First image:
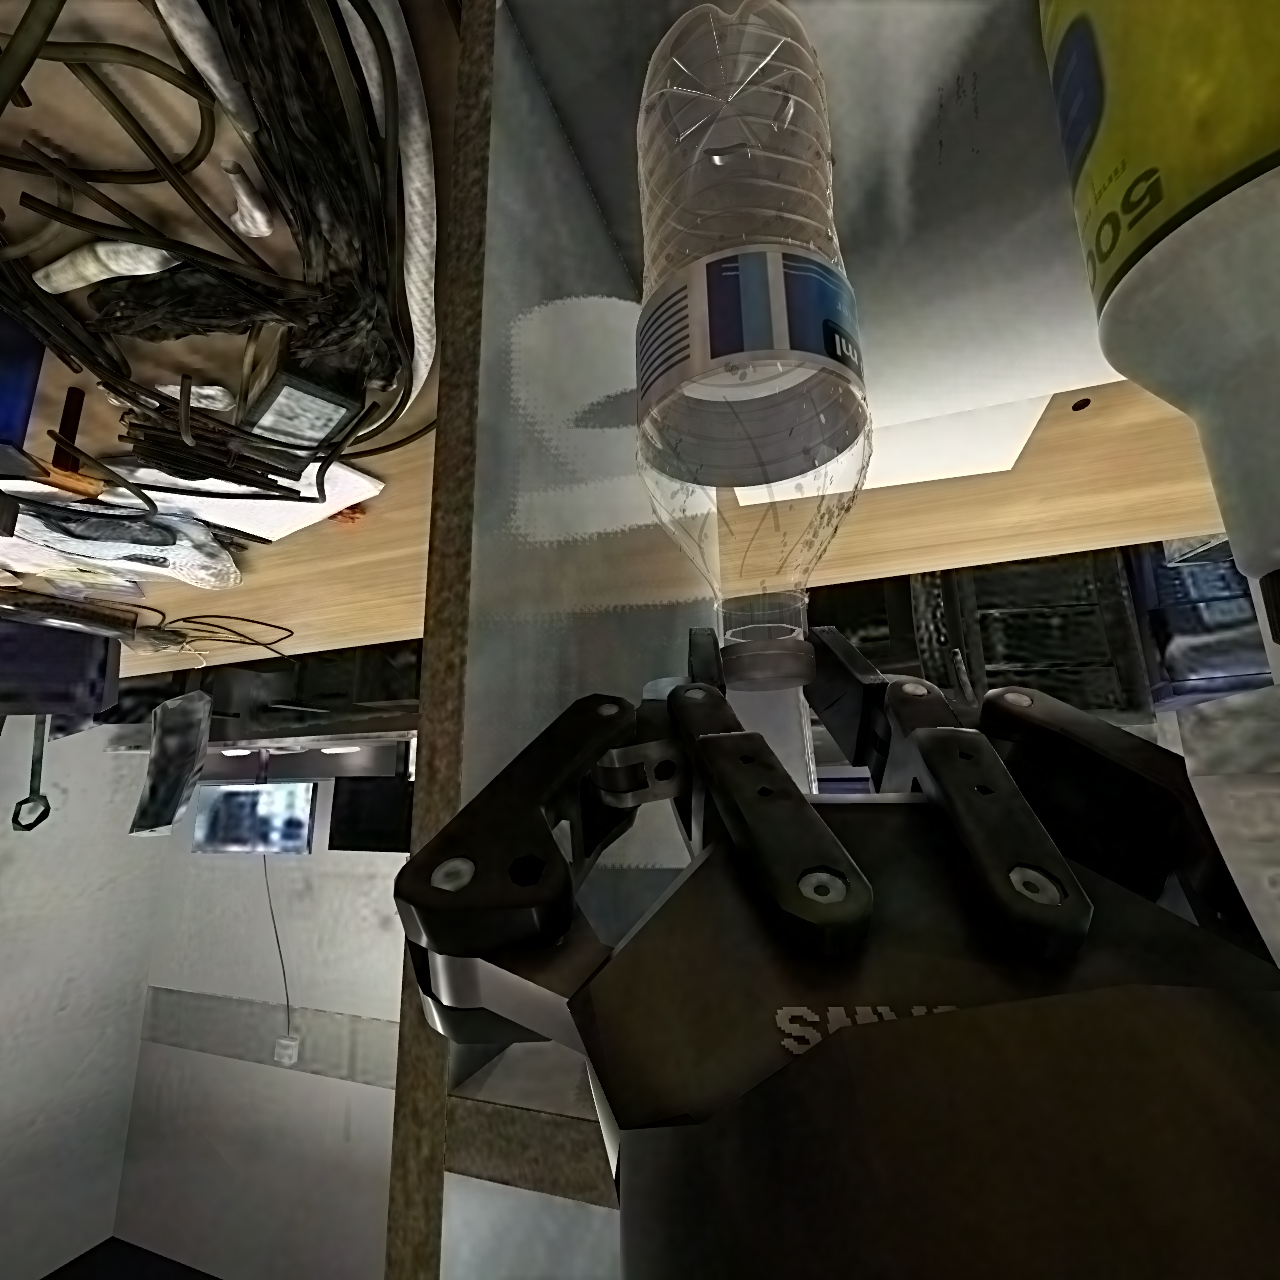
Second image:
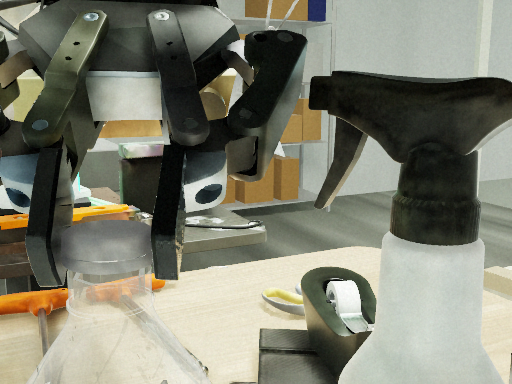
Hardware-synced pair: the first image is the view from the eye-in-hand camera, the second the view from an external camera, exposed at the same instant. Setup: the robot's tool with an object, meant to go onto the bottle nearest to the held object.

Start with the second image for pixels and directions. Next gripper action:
It's lined up and straight, so slide it straight on.
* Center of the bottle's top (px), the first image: (762, 633)
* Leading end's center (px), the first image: (763, 650)
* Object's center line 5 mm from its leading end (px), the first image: (765, 668)
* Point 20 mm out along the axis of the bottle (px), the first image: (767, 707)
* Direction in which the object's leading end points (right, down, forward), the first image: [-0.03, -0.97, 0.24]
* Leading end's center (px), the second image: (109, 260)
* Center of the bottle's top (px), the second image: (109, 273)
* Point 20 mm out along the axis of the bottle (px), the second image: (106, 206)
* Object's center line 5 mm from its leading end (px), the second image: (109, 243)
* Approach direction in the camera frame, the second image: [0.00, 0.98, 0.19]
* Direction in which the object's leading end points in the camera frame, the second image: [-0.01, 0.98, 0.18]
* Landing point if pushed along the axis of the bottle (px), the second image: (110, 274)
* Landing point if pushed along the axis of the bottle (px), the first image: (762, 634)
